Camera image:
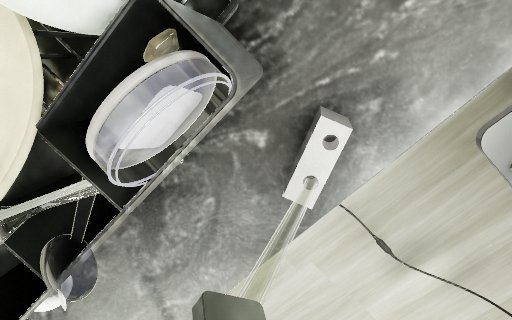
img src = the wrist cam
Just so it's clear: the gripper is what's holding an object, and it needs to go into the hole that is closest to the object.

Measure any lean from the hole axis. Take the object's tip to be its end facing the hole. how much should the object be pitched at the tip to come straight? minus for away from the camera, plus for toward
+4°

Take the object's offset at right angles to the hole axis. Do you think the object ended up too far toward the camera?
Yes

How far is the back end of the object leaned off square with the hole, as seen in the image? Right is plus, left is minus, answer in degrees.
-7°
